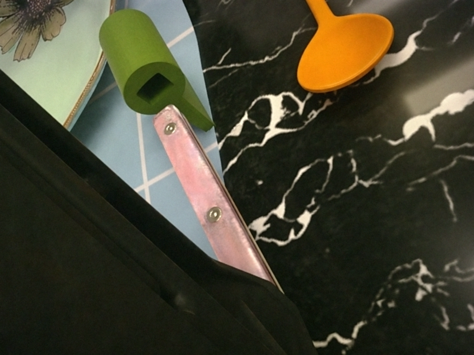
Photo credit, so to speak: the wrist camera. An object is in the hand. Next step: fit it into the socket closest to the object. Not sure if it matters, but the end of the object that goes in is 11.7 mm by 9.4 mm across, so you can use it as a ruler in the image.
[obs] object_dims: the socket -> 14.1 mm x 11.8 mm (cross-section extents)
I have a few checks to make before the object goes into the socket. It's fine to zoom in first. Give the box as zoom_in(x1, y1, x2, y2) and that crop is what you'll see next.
zoom_in(110, 50, 240, 180)
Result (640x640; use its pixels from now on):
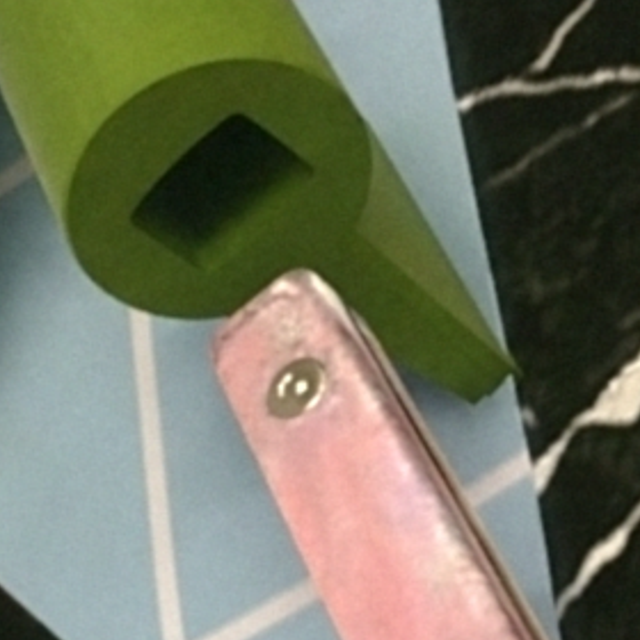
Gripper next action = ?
Roll the object 6.2 degrees anticlockwise, as seen from its back end. Then slide it straight in.
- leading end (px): [279, 322]
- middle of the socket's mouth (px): [222, 194]
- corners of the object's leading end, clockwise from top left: [198, 335], [298, 253], [358, 310], [261, 388]
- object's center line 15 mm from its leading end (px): [339, 436]
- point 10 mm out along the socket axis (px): [257, 262]
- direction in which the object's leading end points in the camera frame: [-0.40, -0.68, 0.61]
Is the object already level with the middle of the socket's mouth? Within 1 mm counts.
no
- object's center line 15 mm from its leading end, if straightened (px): [338, 438]
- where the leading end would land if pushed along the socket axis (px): [214, 196]
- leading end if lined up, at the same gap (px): [287, 321]
